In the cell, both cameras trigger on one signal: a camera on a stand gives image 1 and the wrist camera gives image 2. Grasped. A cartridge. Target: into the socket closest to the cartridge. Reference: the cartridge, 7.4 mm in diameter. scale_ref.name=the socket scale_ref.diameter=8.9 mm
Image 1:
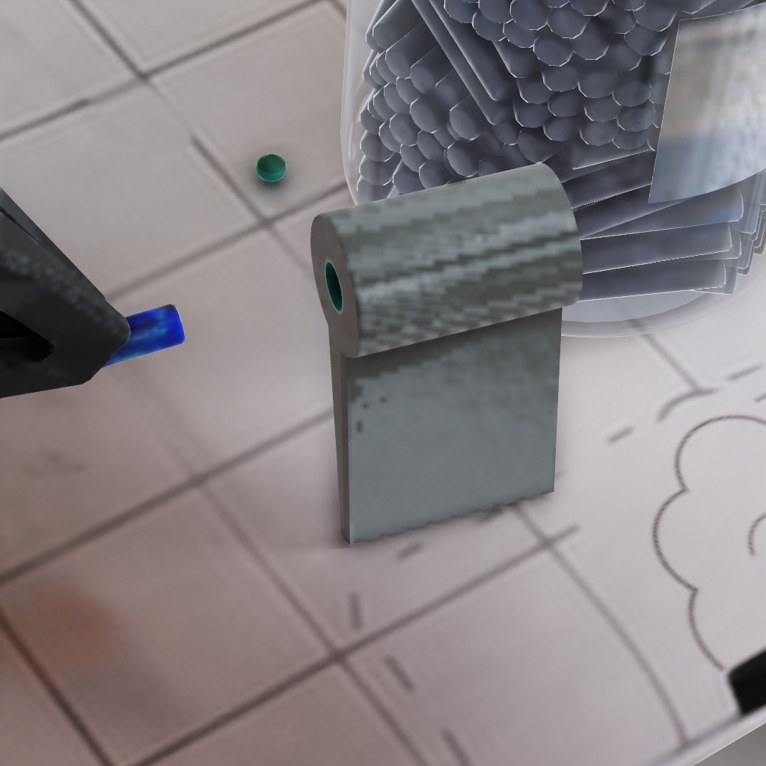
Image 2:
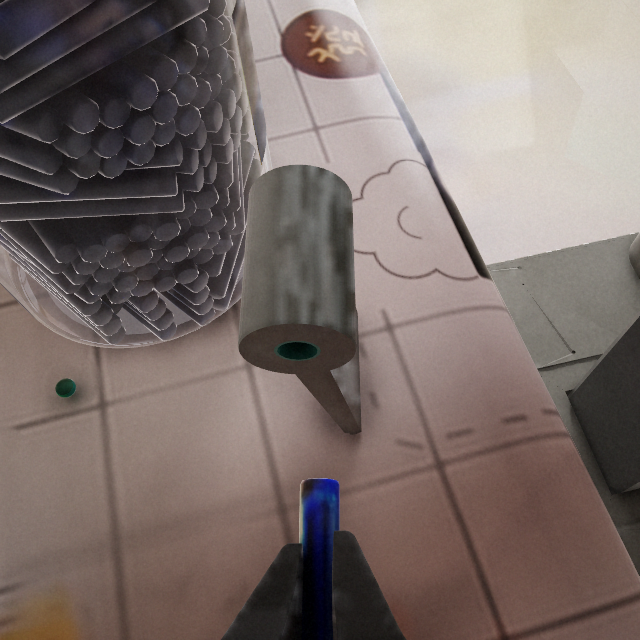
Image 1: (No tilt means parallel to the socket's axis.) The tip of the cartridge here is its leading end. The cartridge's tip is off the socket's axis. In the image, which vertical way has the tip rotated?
Up
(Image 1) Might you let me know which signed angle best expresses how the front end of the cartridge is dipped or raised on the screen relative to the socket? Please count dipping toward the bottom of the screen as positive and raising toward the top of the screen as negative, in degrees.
-3°
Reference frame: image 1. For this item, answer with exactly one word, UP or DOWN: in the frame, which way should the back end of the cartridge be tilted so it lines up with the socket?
UP
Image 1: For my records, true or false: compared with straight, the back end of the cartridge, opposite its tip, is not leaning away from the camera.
False
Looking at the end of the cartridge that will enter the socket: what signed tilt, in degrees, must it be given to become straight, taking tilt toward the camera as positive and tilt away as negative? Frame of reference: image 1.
-5°
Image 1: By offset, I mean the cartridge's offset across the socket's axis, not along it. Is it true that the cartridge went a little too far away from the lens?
No
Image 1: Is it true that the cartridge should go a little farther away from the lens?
Yes
